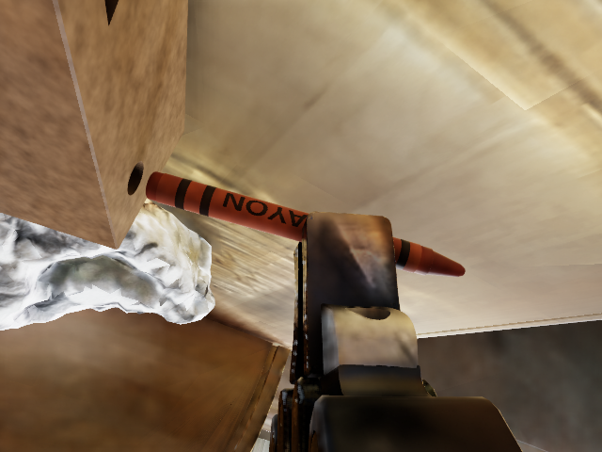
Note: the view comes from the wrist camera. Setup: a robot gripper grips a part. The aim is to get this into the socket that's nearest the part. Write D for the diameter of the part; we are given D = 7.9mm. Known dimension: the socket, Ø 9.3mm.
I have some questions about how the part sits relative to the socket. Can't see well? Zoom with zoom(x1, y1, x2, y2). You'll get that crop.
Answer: zoom(110, 100, 290, 280)
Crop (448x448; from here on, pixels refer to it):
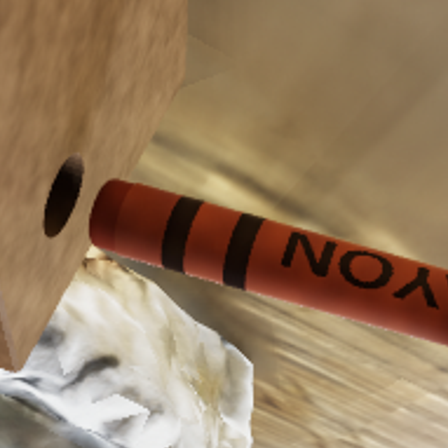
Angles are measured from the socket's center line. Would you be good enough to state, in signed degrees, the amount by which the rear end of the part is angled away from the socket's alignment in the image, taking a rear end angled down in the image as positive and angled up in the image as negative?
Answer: -3.2°
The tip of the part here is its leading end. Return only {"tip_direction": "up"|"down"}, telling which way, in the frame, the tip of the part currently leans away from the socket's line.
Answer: {"tip_direction": "down"}
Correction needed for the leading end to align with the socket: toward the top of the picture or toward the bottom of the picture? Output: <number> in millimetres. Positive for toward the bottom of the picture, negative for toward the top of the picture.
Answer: -0.3
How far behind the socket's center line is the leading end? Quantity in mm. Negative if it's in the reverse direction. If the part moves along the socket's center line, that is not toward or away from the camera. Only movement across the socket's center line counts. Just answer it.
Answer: 0.1
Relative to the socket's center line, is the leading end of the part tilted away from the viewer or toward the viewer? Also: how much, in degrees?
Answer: 3.2 degrees away
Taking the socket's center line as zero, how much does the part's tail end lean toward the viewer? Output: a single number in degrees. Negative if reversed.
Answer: 3.2
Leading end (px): (101, 211)
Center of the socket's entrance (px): (64, 195)
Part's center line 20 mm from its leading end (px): (287, 263)
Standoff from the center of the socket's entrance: 4.1 mm
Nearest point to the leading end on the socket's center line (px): (102, 208)
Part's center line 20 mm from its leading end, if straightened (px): (285, 273)
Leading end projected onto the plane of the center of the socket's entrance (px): (63, 198)
